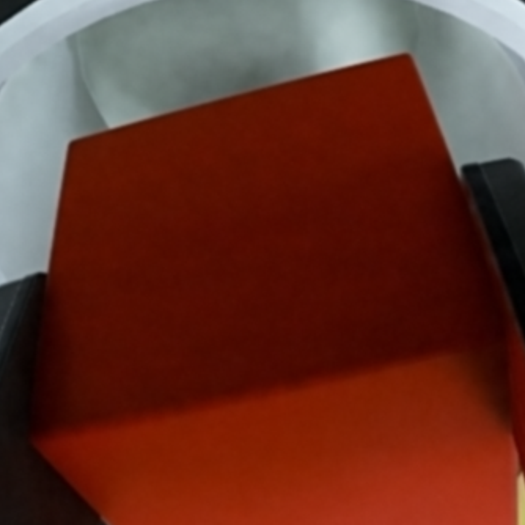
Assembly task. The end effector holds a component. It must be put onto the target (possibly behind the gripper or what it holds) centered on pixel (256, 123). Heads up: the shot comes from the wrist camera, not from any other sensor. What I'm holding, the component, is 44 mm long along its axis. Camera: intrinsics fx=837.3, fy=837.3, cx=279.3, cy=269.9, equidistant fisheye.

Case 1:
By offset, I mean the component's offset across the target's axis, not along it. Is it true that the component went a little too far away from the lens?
No

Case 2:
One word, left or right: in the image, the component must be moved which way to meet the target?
left

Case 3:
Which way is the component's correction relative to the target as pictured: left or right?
Left

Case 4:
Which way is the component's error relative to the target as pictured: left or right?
Right
